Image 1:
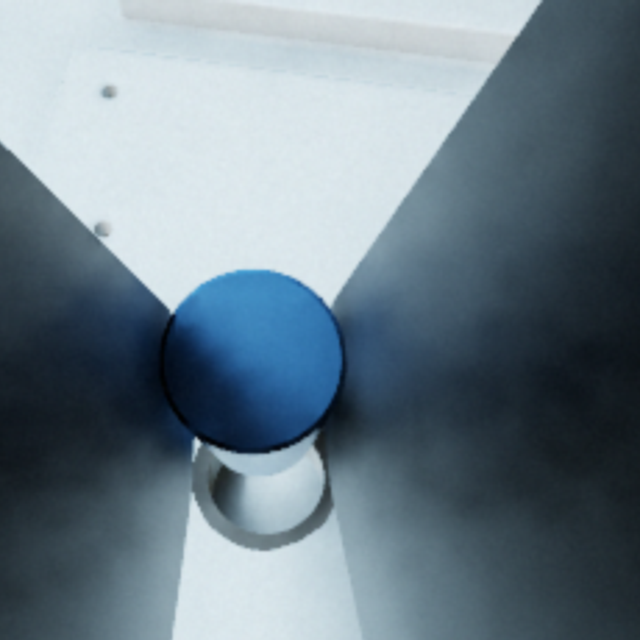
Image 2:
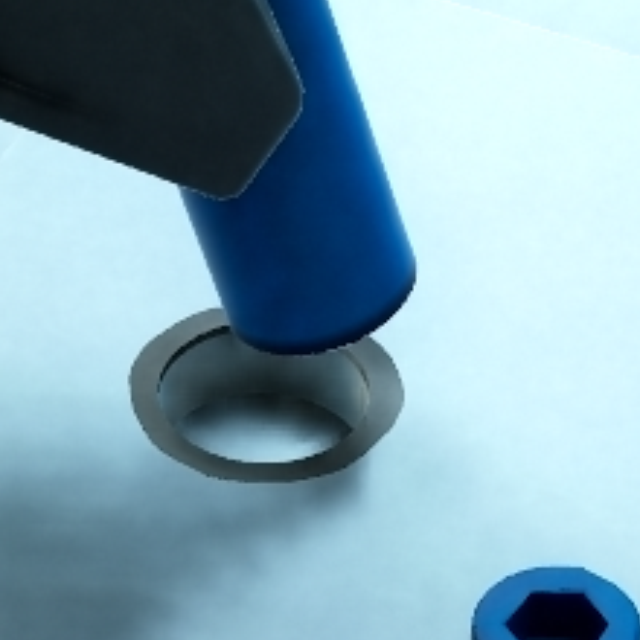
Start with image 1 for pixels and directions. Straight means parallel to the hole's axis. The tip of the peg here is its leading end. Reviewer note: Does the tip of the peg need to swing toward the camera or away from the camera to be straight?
The tip needs to swing 17° toward the camera.
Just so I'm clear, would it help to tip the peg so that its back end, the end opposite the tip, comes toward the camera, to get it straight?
No
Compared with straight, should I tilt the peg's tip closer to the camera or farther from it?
Closer to the camera.
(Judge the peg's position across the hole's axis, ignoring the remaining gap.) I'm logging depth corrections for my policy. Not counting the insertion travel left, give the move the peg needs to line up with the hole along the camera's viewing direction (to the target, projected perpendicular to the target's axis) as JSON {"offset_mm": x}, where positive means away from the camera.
{"offset_mm": -4.6}
